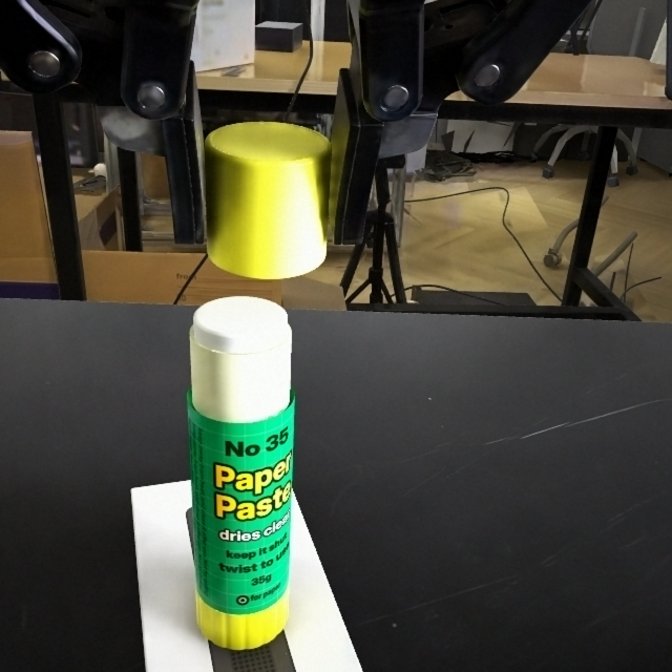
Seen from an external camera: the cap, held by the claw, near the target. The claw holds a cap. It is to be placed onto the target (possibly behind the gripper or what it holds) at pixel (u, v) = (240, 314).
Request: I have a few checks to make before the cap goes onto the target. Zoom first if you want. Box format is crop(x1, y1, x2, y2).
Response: crop(30, 70, 390, 430)
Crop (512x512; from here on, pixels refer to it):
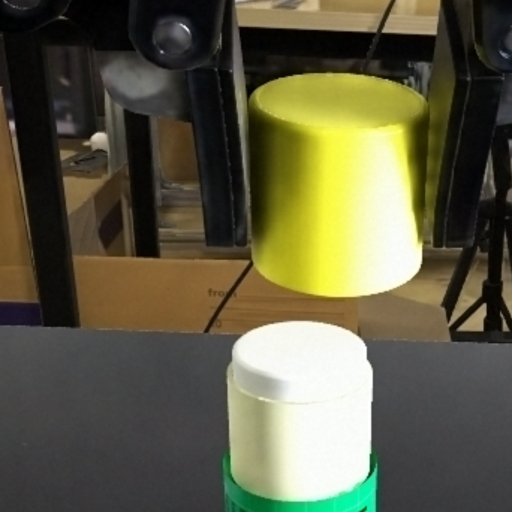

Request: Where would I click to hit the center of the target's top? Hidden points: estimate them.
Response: [299, 346]

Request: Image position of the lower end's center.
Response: [337, 256]

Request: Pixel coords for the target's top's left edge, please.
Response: [231, 346]

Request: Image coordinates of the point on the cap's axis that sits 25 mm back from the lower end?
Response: [339, 122]

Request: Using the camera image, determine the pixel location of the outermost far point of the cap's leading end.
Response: [336, 220]

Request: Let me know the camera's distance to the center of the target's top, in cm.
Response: 19.5 cm

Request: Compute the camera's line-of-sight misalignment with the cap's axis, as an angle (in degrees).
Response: 63°

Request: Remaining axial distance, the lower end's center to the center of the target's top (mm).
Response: 17.2 mm

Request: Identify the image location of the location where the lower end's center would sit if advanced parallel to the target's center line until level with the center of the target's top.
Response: [336, 342]

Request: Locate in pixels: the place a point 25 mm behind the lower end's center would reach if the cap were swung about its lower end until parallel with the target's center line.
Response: [338, 117]

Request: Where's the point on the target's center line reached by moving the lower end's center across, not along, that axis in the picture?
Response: [299, 259]

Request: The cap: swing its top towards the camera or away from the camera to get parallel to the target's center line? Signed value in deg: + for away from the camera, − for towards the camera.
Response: 7
